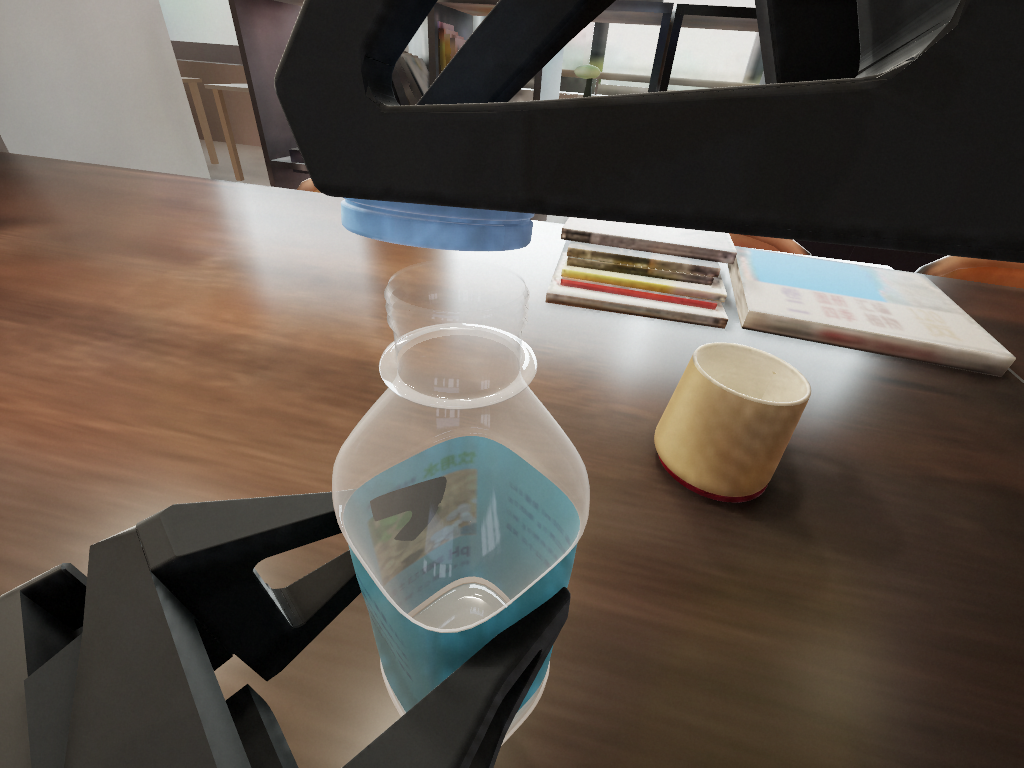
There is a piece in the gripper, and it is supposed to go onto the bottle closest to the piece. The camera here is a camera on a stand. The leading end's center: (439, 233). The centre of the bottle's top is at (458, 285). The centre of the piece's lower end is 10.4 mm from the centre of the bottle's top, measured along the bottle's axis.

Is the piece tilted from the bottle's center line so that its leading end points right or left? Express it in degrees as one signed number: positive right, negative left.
-4
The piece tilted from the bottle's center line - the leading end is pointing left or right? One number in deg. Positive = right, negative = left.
-4
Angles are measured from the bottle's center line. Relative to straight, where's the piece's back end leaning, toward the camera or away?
It's leaning away from the camera.
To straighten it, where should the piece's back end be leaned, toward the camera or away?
It should be leaned toward the camera.
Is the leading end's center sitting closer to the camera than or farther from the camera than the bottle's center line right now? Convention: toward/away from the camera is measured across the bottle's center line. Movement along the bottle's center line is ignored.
Closer
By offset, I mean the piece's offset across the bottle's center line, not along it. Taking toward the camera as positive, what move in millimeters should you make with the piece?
-3.0 mm
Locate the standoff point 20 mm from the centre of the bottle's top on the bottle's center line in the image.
(458, 168)
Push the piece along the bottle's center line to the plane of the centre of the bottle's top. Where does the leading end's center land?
(441, 291)
